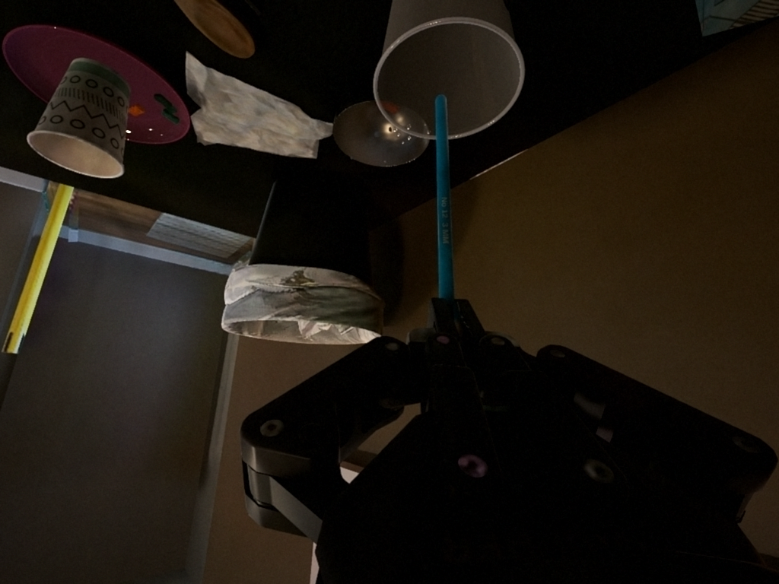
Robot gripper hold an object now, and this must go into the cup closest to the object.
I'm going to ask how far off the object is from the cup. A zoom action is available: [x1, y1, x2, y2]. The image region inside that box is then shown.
[360, 0, 650, 290]
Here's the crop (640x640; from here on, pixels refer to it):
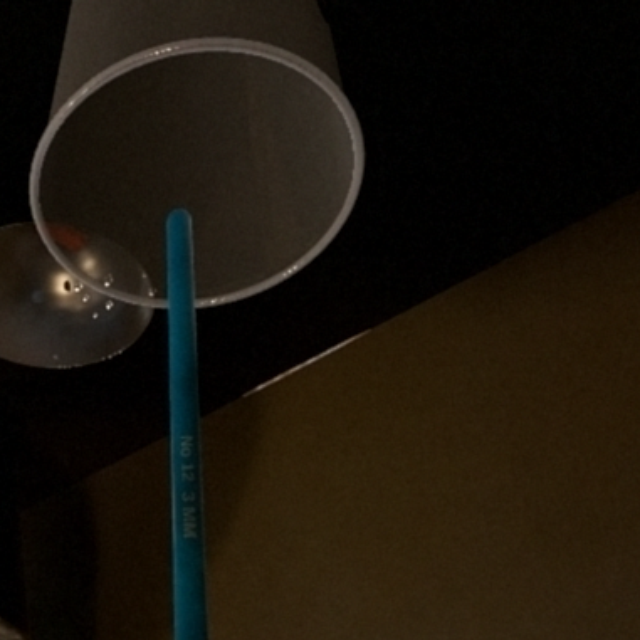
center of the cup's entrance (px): [191, 201]
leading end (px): [179, 218]
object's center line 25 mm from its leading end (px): [180, 275]
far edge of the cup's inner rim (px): [190, 305]
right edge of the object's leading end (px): [191, 217]
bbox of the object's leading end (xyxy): [166, 207, 191, 229]
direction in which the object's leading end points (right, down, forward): [0.05, -0.89, 0.46]
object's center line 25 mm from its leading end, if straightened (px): [178, 289]
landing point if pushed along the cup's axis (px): [179, 202]
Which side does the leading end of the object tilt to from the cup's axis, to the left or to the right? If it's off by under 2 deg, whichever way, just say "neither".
neither
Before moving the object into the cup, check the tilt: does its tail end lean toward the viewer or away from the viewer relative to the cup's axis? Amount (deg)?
12.2 deg toward
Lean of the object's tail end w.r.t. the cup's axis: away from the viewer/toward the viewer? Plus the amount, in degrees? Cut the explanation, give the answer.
12.2 deg toward
